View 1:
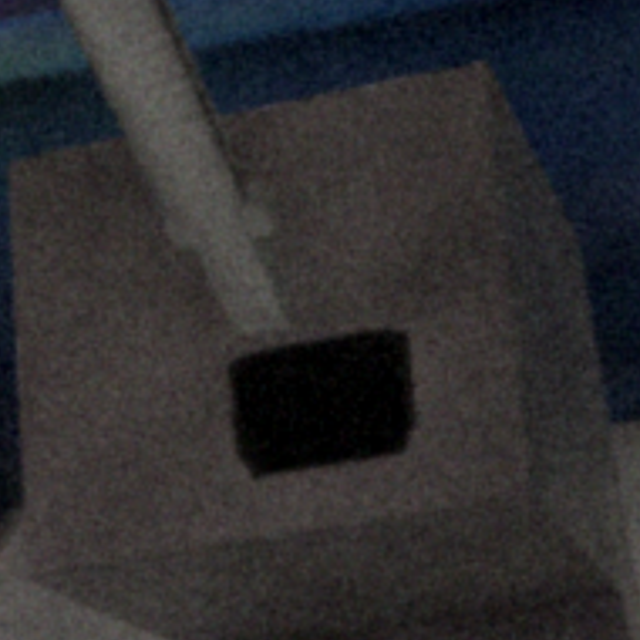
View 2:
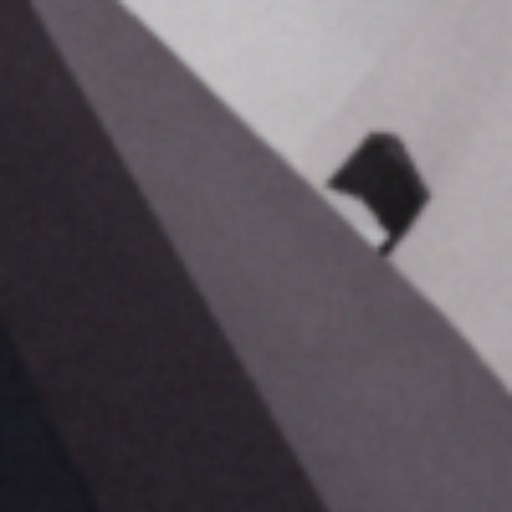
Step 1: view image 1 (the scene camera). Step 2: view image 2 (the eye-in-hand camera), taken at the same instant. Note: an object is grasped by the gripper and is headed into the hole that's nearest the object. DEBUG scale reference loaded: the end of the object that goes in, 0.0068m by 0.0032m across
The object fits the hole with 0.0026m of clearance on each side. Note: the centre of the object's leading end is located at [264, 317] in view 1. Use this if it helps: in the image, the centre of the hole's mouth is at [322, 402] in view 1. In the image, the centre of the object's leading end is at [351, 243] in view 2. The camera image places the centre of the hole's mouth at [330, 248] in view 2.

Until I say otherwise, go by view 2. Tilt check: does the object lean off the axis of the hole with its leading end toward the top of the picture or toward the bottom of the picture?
up
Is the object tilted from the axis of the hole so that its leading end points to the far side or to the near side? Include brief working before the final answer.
If it were straight, the object would be seen about 59° from end-on
It's seen about 38° from end-on
Its rear end leans 59 - 38 = 21° to the near side, so its leading end points to the far side
=> far side
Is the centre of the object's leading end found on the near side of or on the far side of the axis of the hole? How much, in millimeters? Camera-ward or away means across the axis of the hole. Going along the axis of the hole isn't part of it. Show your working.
View 2: leading end at [351, 243], hole at [330, 248]
View 1: leading end at [264, 317], hole at [322, 402]
Let g be the gap along the axis, d the offset away from view 2's camera, and s the offset downward in view 2
s ≈ -0.8 mm
In view 2 it looks -0.8 mm out along the axis: 0.86 g + 0.51 d = -0.8
In view 1 it looks 6.9 mm out along the axis: 0.41 g - 0.84 d - 0.35 s = 6.9
Solving: g = 2.9 mm, d = -6.5 mm
=> near side, 6.5 mm
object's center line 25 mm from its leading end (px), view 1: [136, 37]
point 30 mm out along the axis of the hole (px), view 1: [156, 252]
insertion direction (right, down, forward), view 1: [0.24, 0.23, 0.94]
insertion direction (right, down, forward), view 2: [0.79, 0.49, 0.37]
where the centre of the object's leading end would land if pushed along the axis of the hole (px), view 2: [393, 269]
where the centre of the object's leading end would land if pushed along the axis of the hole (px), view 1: [278, 330]
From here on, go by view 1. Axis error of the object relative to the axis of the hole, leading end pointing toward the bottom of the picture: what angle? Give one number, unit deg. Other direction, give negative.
24
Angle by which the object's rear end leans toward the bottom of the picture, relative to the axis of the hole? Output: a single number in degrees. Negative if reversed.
-24
